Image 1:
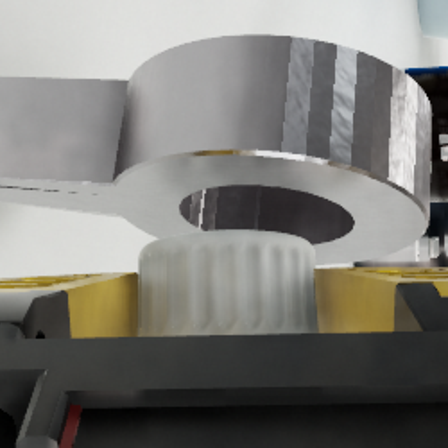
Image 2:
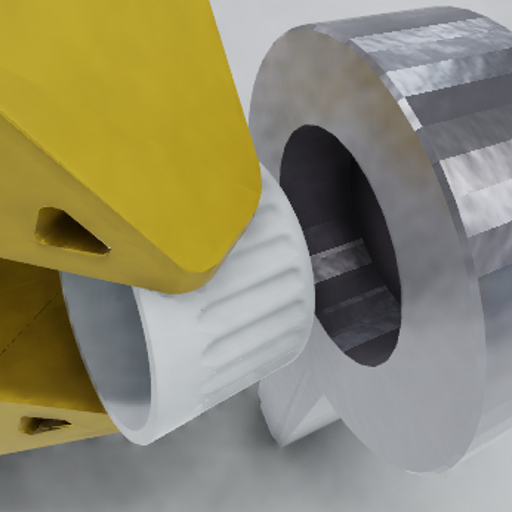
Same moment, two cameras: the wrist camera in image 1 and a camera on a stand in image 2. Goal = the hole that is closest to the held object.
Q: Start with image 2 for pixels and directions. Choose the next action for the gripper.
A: Swing the held object's rear end 3° toward the top of the picture and 10° further from the camera, pivoting on its leading end. Move the held object 2.3 mm toward the bottom of the picture and 8.0 mm nearer to the camera. Then guide it straight in.

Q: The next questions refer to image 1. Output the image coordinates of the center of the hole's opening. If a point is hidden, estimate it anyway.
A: x=265, y=218

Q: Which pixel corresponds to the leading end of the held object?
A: x=226, y=245

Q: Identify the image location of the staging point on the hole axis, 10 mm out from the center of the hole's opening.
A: x=260, y=272

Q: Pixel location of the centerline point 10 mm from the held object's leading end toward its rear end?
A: x=227, y=305

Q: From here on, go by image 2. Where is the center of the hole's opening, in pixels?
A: x=331, y=243

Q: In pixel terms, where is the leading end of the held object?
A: x=252, y=250

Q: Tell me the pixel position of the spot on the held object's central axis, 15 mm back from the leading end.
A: x=142, y=293

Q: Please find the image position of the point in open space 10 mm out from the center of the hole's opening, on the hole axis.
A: x=257, y=268

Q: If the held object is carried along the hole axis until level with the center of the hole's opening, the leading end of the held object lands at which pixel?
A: x=303, y=234

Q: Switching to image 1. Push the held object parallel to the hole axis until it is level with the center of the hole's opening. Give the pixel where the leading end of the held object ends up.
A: x=230, y=203

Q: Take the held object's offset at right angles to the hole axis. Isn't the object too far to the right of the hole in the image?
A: No

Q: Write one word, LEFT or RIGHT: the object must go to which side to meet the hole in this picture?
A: RIGHT
